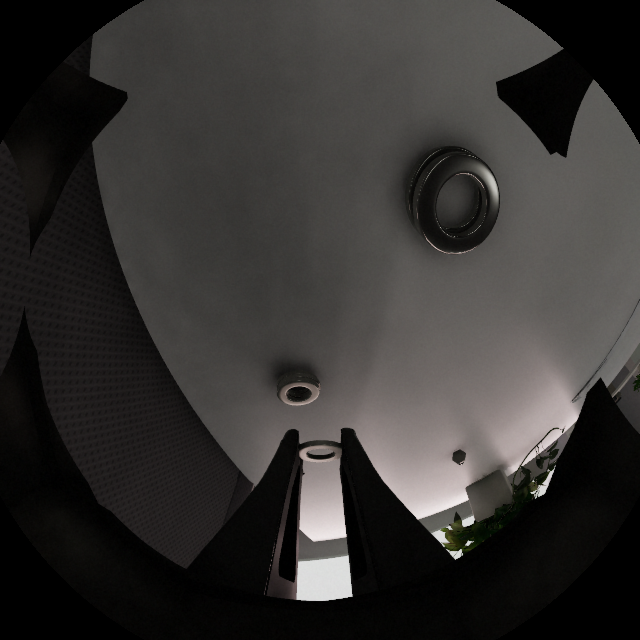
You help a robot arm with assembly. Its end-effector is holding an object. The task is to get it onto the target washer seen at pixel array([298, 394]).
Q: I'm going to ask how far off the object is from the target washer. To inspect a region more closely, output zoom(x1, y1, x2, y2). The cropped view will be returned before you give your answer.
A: zoom(240, 370, 360, 490)
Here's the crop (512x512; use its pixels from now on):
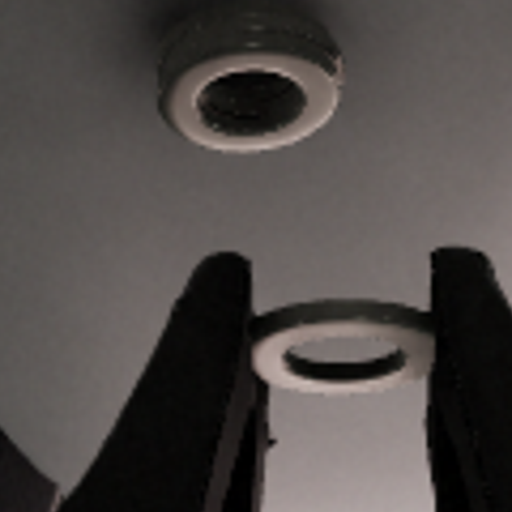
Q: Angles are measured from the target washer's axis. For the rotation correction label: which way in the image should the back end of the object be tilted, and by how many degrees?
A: Right, 6°
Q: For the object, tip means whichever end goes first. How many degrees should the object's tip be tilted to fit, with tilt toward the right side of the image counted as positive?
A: -6°
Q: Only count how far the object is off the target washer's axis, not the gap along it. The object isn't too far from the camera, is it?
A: Yes, it is.
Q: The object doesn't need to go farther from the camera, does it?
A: No, it doesn't.
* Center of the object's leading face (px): [342, 341]
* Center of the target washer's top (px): [249, 103]
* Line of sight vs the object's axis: 67°
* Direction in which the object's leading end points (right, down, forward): [-0.02, -0.61, 0.79]
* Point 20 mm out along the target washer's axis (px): [266, 270]
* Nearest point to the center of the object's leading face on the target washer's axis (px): [274, 340]
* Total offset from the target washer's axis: 6.5 mm
